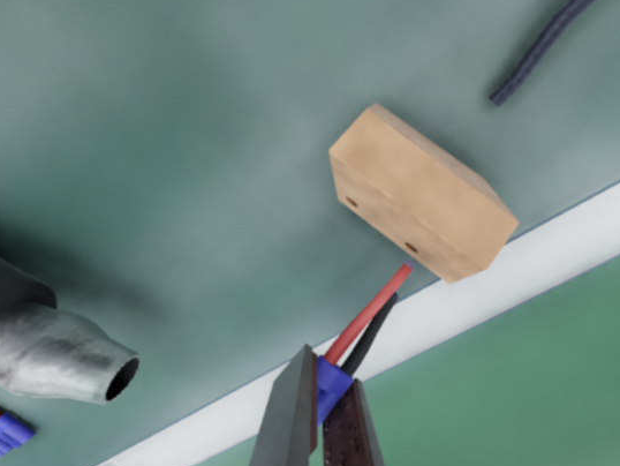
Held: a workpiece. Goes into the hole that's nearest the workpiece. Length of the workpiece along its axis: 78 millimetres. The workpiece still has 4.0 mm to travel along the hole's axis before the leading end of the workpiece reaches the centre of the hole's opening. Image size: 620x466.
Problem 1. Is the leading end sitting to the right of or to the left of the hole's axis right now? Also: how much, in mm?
3.8 mm right
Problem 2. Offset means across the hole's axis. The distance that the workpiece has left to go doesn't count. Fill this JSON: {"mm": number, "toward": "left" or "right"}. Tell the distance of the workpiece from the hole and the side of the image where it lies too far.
{"mm": 3.8, "toward": "right"}
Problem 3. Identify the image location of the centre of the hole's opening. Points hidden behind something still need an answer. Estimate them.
[411, 247]
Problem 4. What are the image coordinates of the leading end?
[412, 261]
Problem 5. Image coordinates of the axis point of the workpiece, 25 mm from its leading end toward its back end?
[377, 307]
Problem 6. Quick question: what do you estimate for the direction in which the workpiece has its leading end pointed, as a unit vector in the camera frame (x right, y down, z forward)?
[0.59, -0.78, 0.21]
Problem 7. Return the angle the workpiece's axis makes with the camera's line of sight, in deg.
79
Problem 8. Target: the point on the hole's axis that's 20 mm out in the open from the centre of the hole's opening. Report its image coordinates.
[383, 284]
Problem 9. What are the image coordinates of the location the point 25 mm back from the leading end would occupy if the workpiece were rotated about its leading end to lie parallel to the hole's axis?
[377, 307]
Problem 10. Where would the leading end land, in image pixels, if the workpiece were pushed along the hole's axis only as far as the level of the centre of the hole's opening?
[417, 254]
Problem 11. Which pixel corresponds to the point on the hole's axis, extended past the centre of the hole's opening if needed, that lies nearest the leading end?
[406, 254]
